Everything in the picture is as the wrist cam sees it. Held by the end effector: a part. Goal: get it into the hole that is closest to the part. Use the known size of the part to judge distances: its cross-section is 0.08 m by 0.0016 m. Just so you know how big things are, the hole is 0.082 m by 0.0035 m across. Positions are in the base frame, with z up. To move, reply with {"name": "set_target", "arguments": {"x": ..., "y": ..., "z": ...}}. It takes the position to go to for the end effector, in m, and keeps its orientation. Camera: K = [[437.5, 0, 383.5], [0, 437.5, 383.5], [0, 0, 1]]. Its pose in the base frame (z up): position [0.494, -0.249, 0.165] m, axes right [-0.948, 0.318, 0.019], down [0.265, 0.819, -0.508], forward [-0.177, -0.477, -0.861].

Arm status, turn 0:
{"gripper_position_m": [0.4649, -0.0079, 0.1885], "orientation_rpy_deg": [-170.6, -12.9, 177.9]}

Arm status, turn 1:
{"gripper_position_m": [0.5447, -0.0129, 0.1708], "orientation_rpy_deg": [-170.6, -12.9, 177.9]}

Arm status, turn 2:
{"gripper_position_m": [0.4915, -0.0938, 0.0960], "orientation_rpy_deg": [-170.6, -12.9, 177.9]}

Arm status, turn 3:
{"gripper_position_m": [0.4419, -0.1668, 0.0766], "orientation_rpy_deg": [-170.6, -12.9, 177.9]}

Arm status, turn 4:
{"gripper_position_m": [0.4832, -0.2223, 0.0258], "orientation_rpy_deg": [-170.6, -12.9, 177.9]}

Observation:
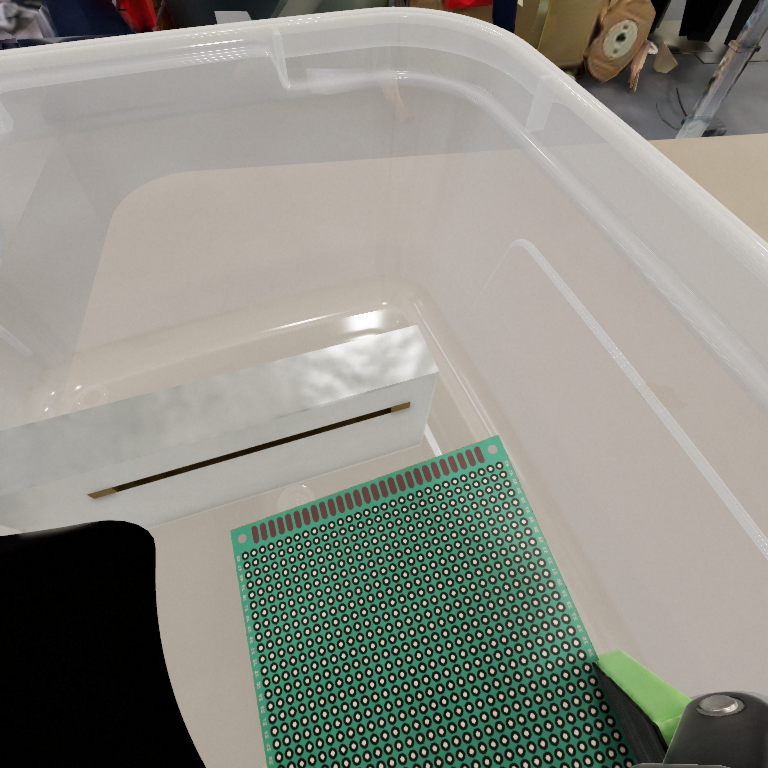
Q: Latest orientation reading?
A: [-170.6, -12.9, 177.9]
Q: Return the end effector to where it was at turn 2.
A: {"name": "set_target", "arguments": {"x": 0.4915, "y": -0.0938, "z": 0.0960}}
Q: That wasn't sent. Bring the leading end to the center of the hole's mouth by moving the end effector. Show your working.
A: Now at [0.4832, -0.2223, 0.0258]
Move by [0.0255, -0.0205, -0.0019]
x: 0.4832 + 0.0255 = 0.5087
y: -0.2223 - 0.0205 = -0.2428
z: 0.0258 - 0.0019 = 0.0239
Final answer: {"name": "set_target", "arguments": {"x": 0.5087, "y": -0.2428, "z": 0.0239}}
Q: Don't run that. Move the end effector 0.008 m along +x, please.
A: {"name": "set_target", "arguments": {"x": 0.4912, "y": -0.2223, "z": 0.0258}}
